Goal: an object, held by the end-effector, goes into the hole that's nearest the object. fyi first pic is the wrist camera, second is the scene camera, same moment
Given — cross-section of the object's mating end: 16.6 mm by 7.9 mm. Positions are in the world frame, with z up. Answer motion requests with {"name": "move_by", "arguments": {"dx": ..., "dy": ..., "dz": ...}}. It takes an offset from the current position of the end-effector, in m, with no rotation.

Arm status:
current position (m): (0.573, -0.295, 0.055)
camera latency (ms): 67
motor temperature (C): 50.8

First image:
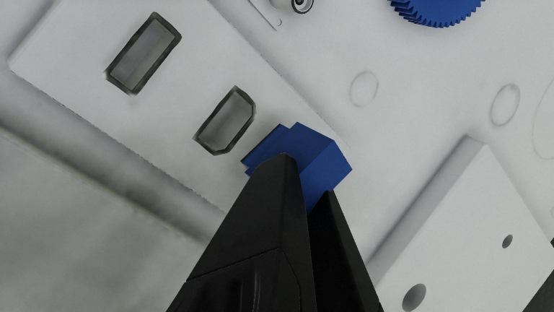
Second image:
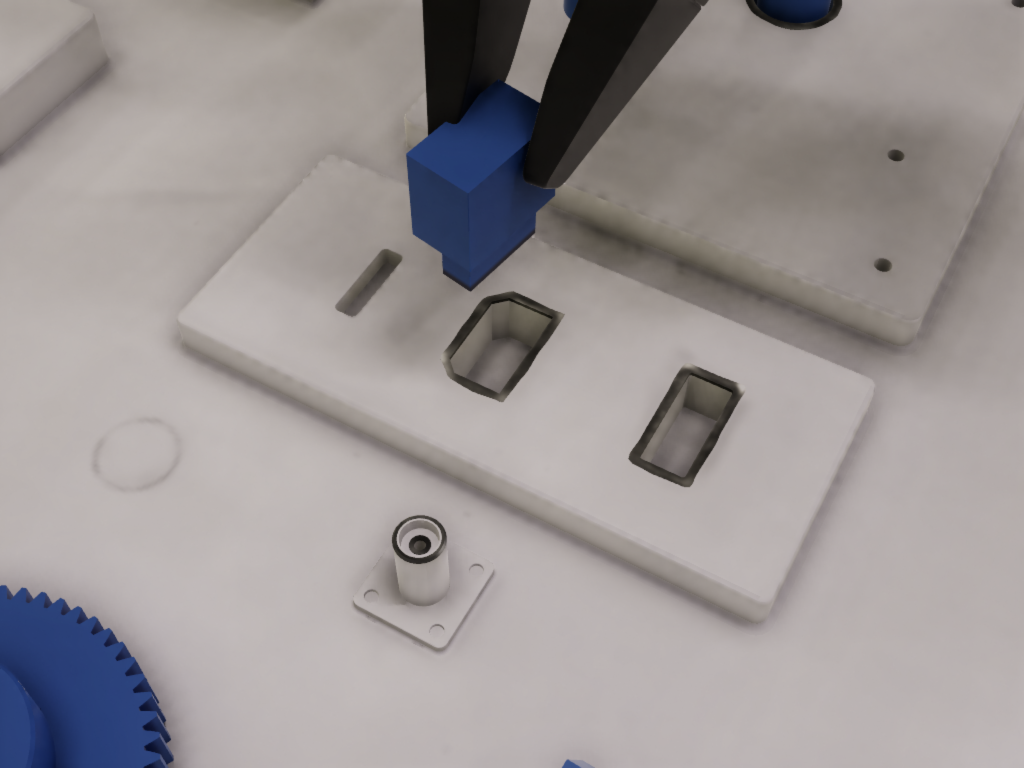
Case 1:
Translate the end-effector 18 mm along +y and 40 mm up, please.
{"name": "move_by", "arguments": {"dx": 0.000, "dy": 0.018, "dz": 0.040}}
